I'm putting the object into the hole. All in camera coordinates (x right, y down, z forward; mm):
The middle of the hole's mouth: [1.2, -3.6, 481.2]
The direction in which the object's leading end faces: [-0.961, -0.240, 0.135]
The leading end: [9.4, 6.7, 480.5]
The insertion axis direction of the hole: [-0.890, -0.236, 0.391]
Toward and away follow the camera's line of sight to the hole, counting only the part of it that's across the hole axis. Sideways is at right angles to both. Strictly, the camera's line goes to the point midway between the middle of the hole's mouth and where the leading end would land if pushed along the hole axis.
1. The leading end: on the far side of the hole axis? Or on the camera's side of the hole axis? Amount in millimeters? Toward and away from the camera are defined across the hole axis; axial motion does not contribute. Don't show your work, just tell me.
far side, 3.6 mm

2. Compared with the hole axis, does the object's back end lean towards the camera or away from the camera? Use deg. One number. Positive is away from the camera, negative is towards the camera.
15.2

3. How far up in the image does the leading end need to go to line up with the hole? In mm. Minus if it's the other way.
7.8
